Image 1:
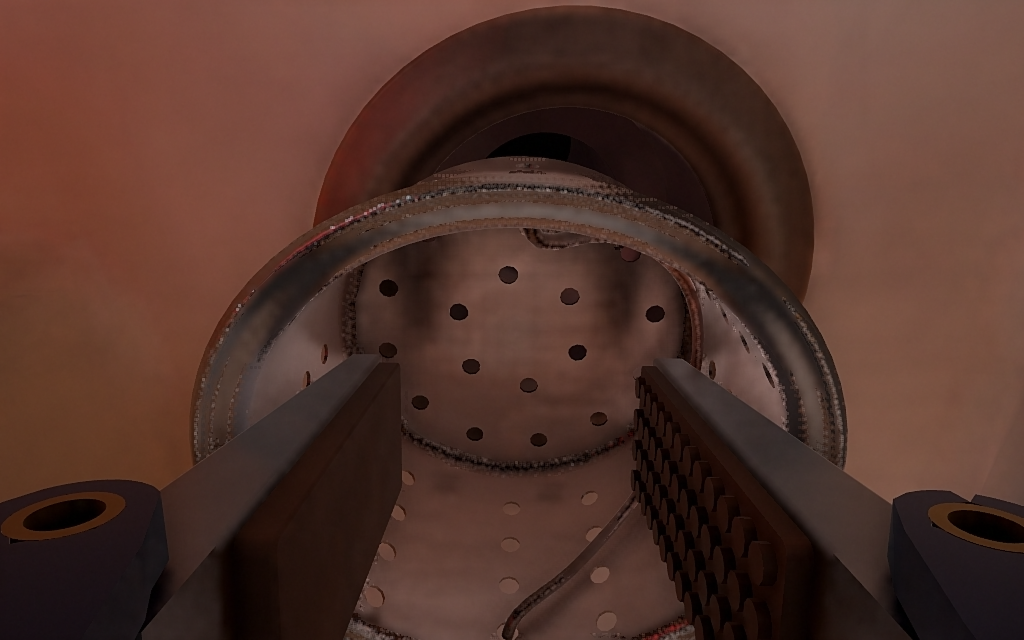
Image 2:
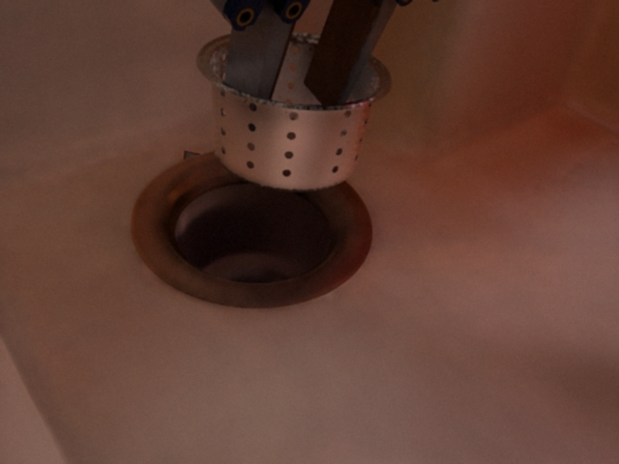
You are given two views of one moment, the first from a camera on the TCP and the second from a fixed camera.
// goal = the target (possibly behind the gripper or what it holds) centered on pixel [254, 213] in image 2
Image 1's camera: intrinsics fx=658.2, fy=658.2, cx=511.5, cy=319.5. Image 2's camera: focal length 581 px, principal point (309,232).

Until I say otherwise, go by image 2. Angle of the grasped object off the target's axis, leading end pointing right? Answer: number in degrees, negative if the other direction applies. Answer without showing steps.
-1

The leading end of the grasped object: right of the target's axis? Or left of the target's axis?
right

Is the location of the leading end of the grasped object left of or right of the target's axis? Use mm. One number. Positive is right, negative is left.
12.1

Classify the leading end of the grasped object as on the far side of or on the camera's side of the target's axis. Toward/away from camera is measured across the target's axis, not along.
far side

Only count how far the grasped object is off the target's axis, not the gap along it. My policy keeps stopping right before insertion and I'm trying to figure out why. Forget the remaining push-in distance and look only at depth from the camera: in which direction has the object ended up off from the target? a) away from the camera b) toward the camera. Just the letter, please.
a
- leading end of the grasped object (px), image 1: (519,331)
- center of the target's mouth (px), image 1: (566,285)
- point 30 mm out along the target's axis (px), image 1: (586,345)
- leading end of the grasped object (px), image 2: (285,155)
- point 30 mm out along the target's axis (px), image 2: (257,161)
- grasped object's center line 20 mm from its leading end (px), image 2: (290,114)
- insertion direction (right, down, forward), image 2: [-0.11, 0.74, 0.66]
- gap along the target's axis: 31.1 mm
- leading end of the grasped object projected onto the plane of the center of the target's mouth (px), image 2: (280,208)
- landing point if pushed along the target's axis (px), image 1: (511,270)
